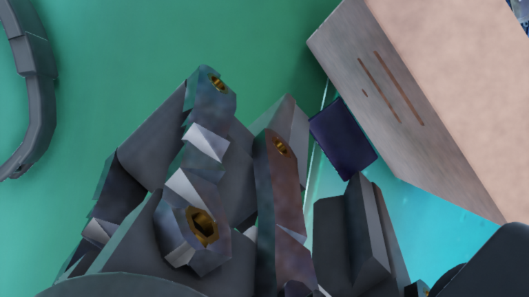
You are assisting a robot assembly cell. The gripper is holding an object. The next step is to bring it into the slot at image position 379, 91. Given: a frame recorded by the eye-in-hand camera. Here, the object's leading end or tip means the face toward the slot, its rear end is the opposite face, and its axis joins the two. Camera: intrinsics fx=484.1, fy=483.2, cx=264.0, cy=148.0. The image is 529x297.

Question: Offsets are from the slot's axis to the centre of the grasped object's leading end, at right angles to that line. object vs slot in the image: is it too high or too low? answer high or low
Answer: low

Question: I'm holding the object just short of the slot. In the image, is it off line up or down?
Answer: down

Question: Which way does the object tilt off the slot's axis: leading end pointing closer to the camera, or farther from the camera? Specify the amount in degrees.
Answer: 0°

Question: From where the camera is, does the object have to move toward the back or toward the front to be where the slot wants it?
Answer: back

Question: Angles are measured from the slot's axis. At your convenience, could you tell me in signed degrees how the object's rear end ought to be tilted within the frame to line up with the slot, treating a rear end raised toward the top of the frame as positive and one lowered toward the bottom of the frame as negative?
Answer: +2°

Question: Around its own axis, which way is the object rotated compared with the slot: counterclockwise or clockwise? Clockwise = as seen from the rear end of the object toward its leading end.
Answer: Clockwise

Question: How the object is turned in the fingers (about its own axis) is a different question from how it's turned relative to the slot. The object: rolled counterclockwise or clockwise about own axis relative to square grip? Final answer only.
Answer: Clockwise
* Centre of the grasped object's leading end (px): (359, 127)
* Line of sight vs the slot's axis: 76°
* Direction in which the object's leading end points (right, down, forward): [0.81, -0.59, -0.01]
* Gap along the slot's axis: 15.2 mm
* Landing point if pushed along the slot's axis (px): (395, 103)
